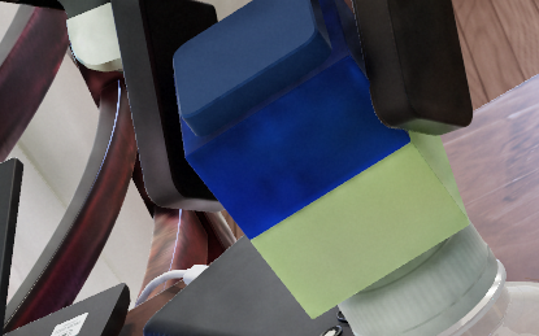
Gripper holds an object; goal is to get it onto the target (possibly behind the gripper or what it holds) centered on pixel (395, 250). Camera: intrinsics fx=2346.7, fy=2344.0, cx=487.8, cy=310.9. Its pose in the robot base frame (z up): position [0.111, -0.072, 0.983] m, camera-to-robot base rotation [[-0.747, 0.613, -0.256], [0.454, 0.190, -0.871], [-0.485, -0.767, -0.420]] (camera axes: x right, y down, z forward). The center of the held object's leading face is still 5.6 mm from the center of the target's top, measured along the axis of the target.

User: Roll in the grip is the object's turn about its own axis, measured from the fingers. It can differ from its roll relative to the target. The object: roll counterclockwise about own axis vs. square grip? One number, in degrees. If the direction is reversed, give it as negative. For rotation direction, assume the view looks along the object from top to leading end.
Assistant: 26

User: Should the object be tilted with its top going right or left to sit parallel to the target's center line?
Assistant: Right

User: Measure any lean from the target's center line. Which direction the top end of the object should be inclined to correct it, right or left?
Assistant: It should be inclined to the right.

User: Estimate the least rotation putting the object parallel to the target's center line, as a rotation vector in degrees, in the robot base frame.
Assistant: [6, -5, 0]

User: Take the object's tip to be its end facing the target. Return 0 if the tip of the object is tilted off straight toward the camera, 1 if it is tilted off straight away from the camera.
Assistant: 1

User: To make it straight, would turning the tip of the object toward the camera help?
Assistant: Yes
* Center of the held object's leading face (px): (378, 227)
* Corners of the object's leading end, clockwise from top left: (292, 228), (441, 137), (471, 224), (312, 321)
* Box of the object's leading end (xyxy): [292, 137, 471, 321]
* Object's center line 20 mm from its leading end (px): (317, 144)
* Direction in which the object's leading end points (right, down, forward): [0.50, 0.68, 0.53]
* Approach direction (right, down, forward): [0.48, 0.77, 0.42]
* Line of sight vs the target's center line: 68 deg
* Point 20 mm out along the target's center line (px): (337, 160)
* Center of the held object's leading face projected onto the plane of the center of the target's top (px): (394, 251)
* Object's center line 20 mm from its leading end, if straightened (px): (319, 135)
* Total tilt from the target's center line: 8 deg
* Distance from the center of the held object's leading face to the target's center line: 0.4 mm
